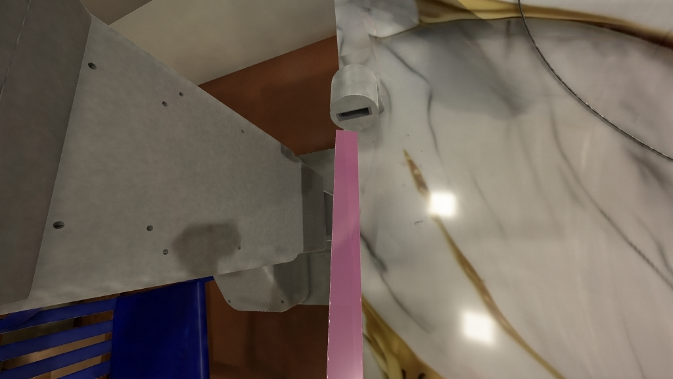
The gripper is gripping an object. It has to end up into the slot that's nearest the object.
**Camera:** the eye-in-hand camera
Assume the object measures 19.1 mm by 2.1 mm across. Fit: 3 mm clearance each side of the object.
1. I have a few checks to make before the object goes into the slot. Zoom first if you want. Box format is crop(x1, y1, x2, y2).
crop(310, 70, 420, 180)
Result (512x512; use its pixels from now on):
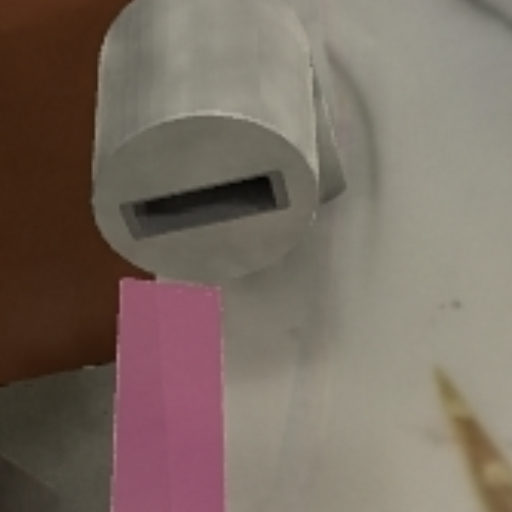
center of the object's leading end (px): (170, 285)
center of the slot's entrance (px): (204, 206)
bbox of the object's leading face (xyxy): [120, 275, 221, 294]
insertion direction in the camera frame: [0.03, -0.89, 0.45]
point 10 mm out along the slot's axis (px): (204, 248)
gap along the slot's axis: 5.2 mm
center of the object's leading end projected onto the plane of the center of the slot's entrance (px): (171, 264)
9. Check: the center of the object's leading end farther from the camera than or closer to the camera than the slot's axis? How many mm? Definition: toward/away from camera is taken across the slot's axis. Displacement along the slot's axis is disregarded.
15.0 mm farther
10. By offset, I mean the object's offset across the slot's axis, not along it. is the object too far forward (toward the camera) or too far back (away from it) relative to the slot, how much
too far back, 15.0 mm
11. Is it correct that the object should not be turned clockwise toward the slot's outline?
Yes
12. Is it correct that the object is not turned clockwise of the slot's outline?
No
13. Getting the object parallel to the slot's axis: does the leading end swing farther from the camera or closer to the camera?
closer
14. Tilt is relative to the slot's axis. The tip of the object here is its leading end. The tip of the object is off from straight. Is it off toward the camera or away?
away
